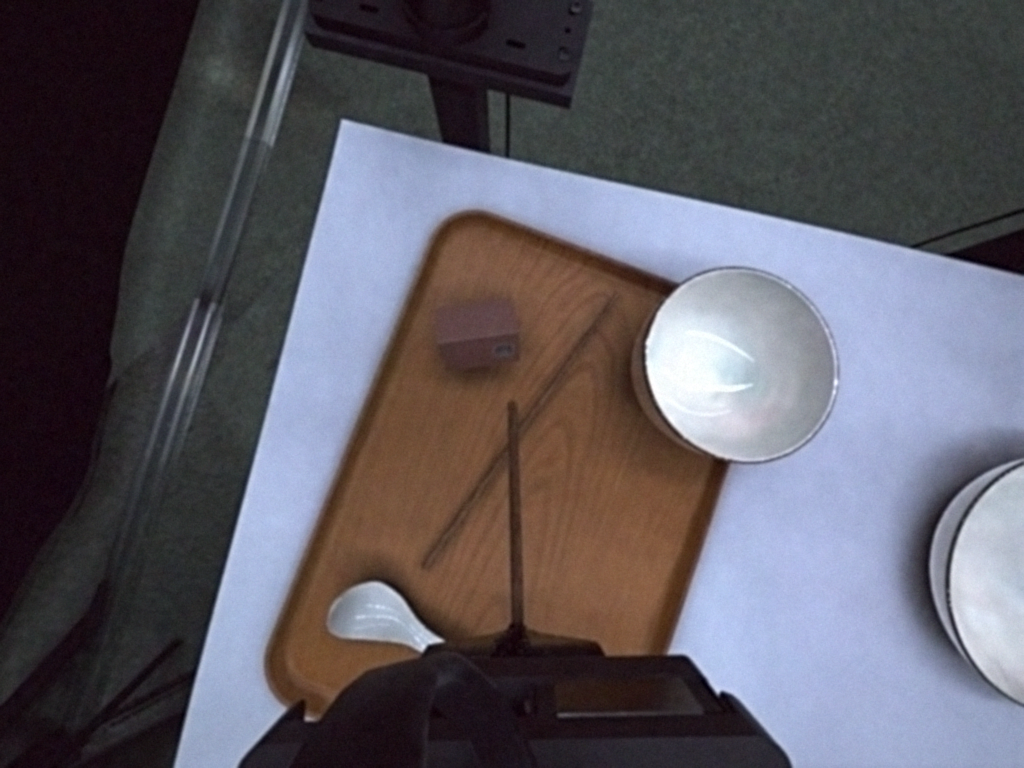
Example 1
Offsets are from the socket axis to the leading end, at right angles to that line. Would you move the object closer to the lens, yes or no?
Yes
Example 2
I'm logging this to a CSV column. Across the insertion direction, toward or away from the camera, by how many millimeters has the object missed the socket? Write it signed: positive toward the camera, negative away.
-6
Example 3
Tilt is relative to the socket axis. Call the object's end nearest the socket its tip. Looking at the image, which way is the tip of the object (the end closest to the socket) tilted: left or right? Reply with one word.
right
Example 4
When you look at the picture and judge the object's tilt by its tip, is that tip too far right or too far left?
The tip is too far right.
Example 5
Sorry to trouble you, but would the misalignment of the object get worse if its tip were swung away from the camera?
Yes
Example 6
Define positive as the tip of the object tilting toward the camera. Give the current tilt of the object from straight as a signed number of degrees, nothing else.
-3
